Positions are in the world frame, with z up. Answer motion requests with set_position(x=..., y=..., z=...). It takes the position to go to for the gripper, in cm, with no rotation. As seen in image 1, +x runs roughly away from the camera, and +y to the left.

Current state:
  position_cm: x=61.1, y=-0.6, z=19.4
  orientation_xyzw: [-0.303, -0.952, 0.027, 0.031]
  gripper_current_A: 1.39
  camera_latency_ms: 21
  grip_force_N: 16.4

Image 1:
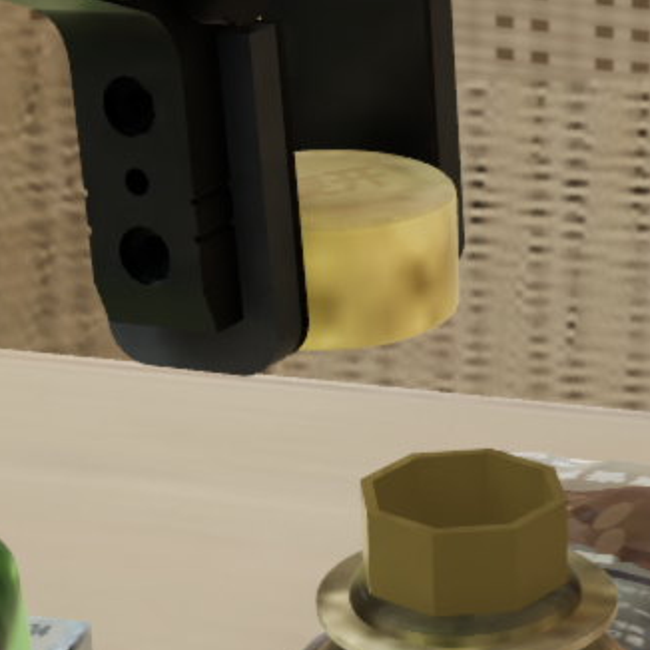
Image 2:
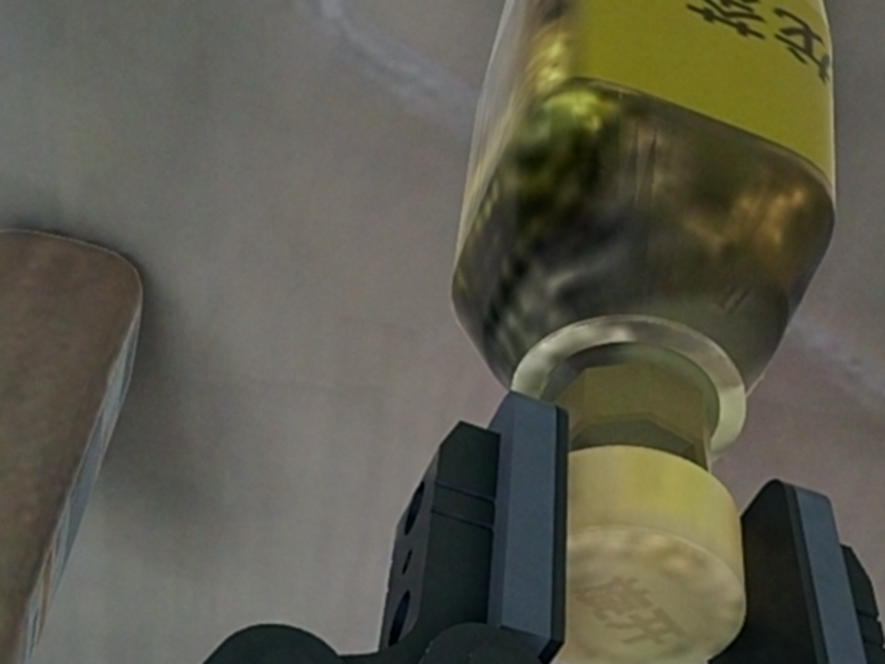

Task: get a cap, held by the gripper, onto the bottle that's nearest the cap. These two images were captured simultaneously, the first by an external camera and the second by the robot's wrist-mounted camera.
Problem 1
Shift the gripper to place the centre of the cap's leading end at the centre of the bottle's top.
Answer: set_position(x=60.9, y=-2.1, z=17.1)

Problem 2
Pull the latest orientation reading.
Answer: [-0.303, -0.952, 0.027, 0.031]

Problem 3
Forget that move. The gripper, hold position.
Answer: set_position(x=61.1, y=-0.6, z=19.4)
